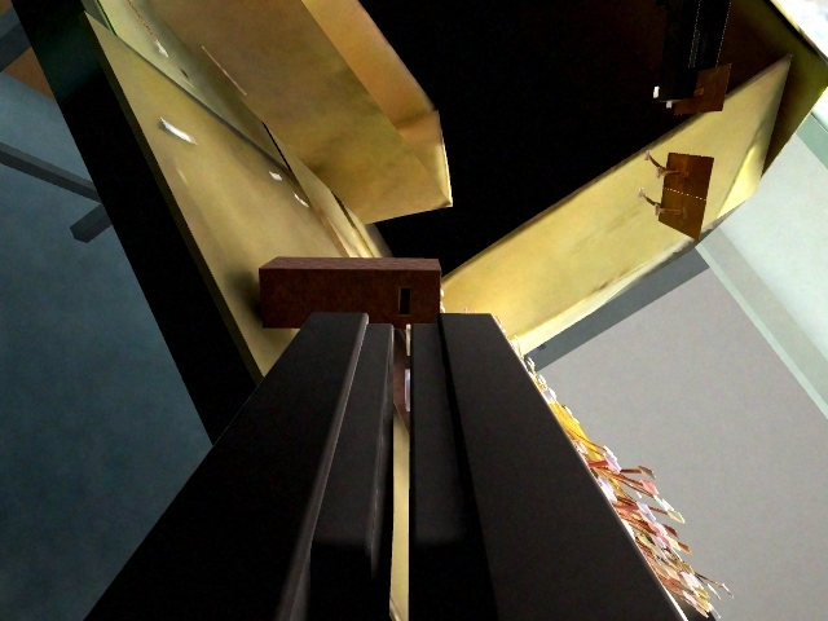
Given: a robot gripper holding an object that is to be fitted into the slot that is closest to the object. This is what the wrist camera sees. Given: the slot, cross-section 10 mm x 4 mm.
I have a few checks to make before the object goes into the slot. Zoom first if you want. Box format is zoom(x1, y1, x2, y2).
zoom(330, 240, 470, 380)
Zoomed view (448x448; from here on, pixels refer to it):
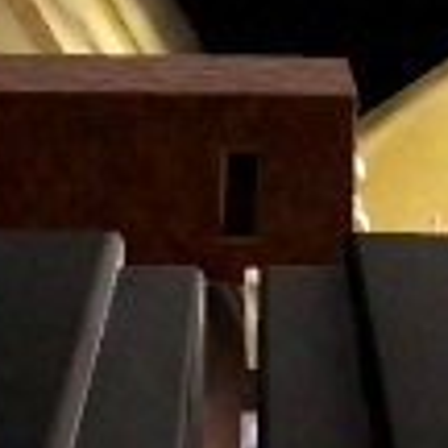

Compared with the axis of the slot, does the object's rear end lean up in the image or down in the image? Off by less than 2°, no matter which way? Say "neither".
neither

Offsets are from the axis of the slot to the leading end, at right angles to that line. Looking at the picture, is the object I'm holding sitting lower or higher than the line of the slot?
higher
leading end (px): [252, 306]
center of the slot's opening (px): [238, 194]
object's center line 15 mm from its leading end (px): [254, 362]
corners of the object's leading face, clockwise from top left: [246, 267], [257, 267], [257, 344], [246, 344]
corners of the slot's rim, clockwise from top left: [221, 152], [255, 152], [255, 235], [221, 235]
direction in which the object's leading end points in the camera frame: [-0.02, -0.25, 0.97]

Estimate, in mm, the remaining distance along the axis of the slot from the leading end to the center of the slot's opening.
Can't tell exactly from nearly end-on: roughly 39 to 59 mm. A look from the side would settle it.
